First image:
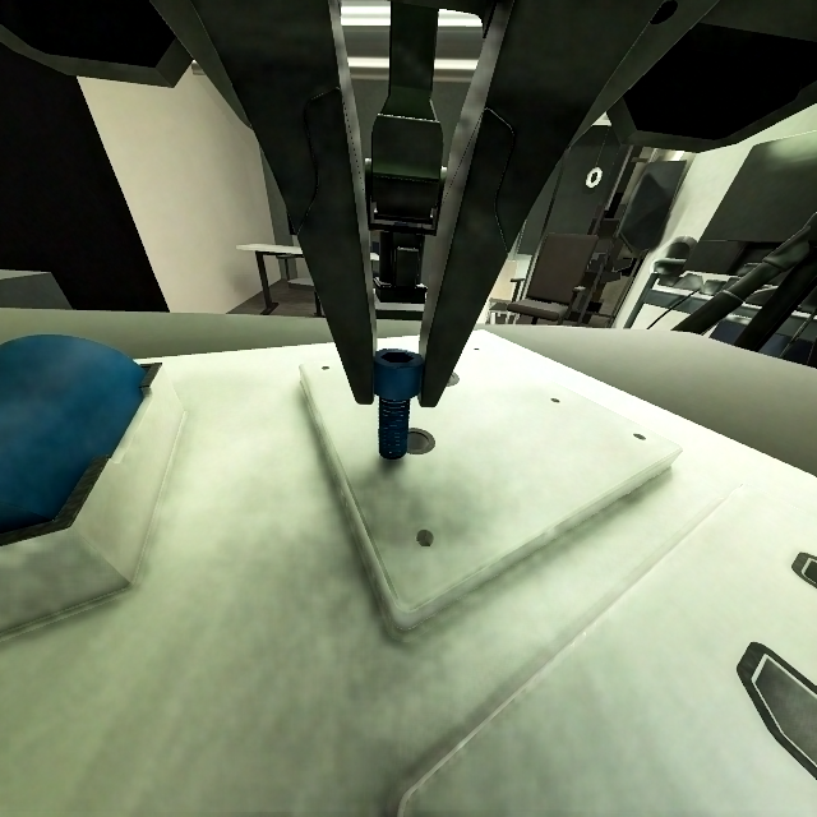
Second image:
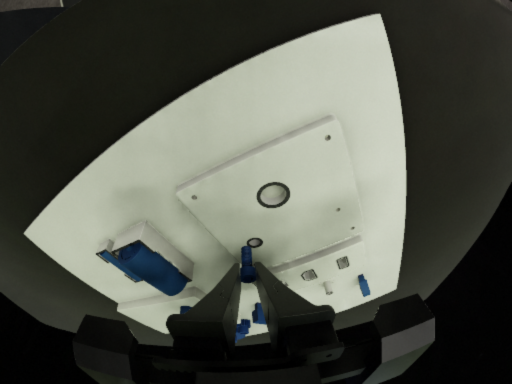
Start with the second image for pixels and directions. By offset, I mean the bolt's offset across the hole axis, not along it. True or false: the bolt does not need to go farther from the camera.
True
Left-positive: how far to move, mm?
-7 mm
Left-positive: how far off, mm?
7 mm
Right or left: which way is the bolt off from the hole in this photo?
It's off to the left.
